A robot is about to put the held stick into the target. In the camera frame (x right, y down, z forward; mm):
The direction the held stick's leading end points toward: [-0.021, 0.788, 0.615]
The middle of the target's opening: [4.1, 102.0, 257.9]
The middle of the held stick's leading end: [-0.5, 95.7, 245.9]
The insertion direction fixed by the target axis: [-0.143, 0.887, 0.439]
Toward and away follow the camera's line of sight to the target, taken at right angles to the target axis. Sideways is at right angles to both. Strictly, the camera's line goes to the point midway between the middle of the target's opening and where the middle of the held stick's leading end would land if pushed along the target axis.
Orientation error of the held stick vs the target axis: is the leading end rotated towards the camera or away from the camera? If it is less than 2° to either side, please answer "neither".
away
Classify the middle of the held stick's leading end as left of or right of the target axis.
left
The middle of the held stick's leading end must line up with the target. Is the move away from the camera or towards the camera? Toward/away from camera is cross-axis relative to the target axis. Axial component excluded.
away
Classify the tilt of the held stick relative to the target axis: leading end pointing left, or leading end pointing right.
right
